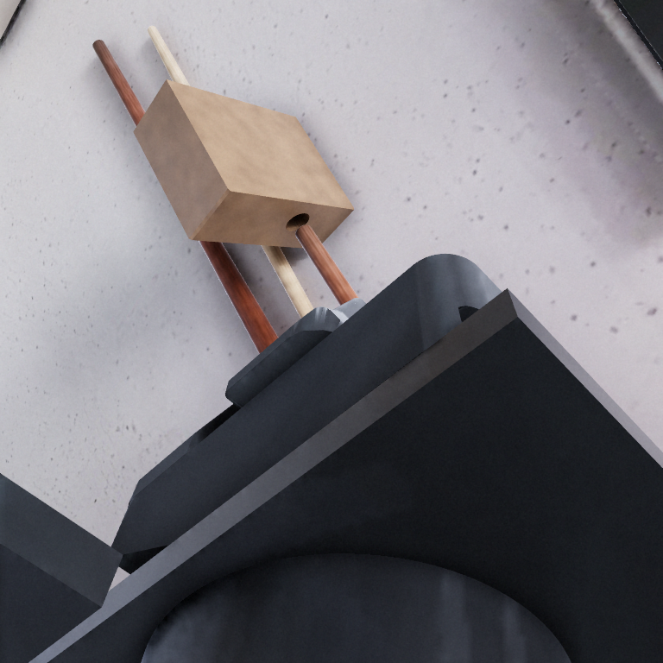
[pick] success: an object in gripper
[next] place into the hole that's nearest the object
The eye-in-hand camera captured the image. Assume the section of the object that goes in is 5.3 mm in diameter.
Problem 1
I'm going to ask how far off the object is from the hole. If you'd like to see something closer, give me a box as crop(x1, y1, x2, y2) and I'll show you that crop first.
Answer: crop(240, 200, 360, 320)
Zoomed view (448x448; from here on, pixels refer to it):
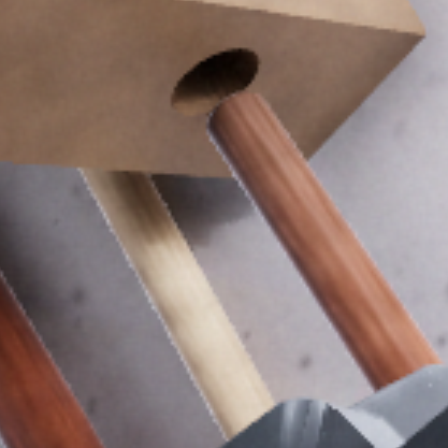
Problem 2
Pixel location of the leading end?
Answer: (229, 106)
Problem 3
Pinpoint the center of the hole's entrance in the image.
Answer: (215, 82)
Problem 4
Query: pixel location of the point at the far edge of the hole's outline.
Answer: (227, 102)
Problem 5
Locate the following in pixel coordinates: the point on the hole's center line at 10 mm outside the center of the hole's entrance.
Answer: (278, 187)
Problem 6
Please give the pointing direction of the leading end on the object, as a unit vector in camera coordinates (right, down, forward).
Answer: [-0.52, -0.81, 0.26]
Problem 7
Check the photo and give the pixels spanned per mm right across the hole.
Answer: 13.6
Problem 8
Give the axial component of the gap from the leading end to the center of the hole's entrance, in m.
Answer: 0.0025 m
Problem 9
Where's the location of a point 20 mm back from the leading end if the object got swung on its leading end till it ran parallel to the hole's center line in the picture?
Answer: (359, 324)
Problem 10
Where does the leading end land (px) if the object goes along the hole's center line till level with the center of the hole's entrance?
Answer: (214, 81)
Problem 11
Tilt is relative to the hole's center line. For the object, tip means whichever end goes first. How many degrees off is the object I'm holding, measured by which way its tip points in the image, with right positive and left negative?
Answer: -2°
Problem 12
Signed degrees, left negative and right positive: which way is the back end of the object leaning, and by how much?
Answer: +2°
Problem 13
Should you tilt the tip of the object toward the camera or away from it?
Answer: away
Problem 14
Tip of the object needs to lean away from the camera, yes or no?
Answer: Yes
